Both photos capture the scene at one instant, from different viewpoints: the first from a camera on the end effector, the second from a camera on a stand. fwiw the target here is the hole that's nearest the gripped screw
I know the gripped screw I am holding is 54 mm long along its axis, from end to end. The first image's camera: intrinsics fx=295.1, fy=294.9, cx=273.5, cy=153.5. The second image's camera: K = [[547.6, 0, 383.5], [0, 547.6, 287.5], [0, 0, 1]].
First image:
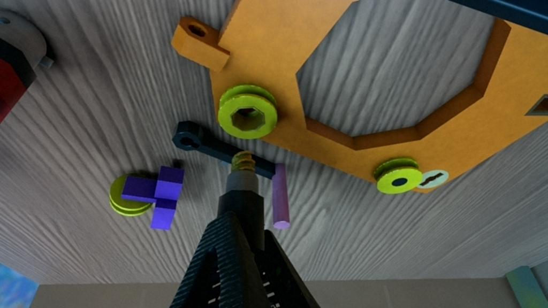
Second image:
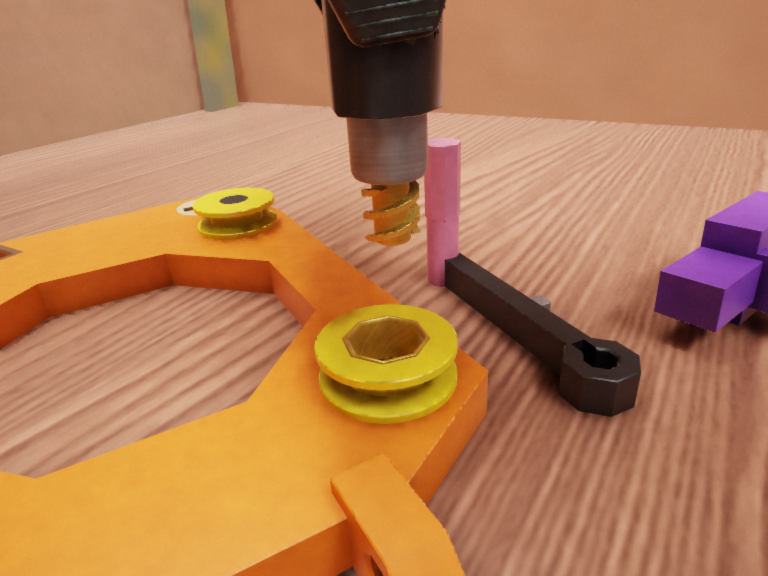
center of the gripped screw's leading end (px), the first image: (243,155)
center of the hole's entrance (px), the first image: (247,120)
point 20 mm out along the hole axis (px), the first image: (247,146)
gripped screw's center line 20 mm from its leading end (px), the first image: (242,187)
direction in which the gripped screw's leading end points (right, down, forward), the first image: [-0.03, -0.77, 0.64]
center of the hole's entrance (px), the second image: (385,336)
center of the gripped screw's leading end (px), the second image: (392,239)
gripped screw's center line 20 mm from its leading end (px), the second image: (388,148)
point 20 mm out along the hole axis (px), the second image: (380,260)
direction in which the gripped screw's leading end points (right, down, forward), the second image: [0.05, 0.88, 0.47]
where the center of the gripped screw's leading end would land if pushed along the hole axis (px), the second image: (397,333)
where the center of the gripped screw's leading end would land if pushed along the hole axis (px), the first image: (245,123)
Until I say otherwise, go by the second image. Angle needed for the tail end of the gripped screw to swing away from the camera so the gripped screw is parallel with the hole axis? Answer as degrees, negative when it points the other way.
1
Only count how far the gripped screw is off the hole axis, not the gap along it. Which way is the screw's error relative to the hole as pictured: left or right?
Right
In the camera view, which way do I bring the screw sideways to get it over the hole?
To the left
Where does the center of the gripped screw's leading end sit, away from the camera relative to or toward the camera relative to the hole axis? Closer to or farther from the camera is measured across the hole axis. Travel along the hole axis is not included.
away
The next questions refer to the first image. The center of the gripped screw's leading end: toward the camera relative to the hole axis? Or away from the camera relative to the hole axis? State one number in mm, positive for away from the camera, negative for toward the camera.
2.8
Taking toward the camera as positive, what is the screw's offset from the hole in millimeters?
-2.8 mm
